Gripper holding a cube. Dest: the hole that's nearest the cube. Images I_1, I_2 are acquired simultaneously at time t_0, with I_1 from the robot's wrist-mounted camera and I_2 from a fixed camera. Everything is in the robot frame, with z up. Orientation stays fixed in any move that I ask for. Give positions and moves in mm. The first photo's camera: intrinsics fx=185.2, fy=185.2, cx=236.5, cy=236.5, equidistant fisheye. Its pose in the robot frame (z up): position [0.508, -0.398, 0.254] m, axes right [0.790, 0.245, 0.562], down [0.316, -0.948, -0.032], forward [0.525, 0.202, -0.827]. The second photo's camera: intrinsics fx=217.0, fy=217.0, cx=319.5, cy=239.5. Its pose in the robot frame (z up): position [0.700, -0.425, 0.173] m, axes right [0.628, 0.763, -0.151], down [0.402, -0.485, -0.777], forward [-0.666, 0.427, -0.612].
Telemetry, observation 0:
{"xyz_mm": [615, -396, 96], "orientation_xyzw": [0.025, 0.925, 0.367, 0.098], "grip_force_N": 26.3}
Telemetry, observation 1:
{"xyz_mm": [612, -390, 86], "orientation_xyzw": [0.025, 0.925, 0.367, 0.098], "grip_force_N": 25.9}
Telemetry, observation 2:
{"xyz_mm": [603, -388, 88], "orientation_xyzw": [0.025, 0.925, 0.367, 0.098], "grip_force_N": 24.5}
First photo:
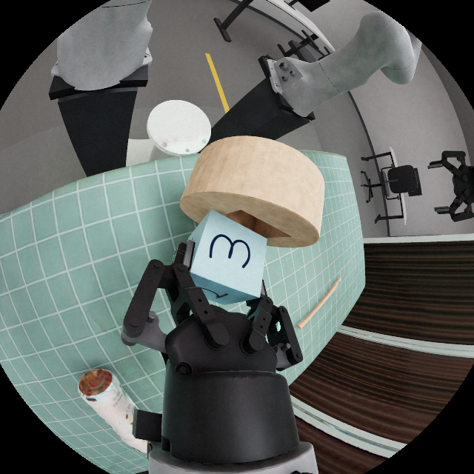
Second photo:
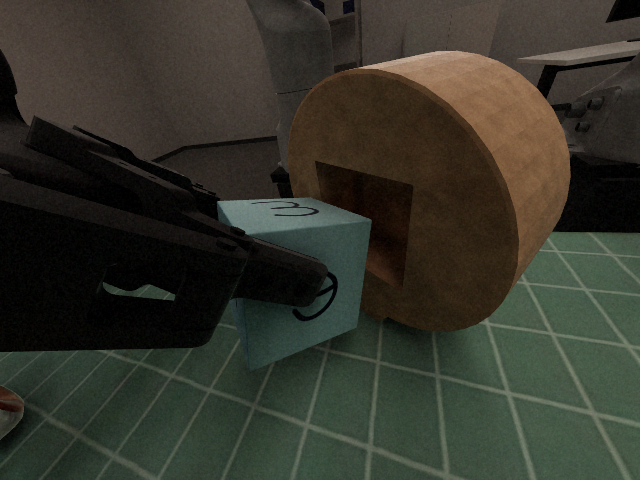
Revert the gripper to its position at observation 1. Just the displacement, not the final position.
[9, -2, -2]
